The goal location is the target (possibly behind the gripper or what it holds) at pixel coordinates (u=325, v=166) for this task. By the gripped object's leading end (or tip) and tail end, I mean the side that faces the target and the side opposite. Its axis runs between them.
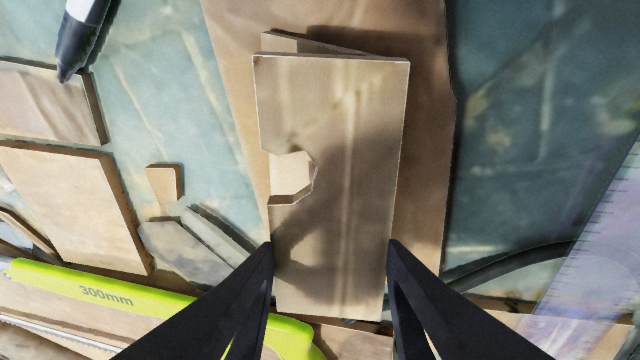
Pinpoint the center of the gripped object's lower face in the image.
(329, 206)

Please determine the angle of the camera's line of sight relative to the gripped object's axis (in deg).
30

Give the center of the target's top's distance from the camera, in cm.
12.8 cm

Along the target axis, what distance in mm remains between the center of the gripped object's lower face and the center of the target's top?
20.3 mm

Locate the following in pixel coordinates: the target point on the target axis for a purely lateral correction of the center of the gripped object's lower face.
(314, 191)

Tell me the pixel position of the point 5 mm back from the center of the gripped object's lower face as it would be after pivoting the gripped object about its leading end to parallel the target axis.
(327, 213)

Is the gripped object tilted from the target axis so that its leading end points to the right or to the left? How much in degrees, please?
8° left

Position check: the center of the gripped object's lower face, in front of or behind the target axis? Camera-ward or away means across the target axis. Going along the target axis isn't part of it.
behind

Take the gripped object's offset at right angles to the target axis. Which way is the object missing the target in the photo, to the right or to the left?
It's missing it to the right.

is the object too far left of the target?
no

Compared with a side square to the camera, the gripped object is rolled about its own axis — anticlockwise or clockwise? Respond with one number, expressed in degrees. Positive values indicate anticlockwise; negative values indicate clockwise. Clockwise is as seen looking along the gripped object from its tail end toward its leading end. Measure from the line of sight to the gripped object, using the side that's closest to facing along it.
0

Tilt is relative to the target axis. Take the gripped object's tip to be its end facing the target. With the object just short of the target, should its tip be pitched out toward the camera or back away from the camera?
Out toward the camera

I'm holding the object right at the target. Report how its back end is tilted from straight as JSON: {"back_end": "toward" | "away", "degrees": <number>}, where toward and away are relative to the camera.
{"back_end": "toward", "degrees": 8}

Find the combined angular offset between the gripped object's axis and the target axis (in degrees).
12
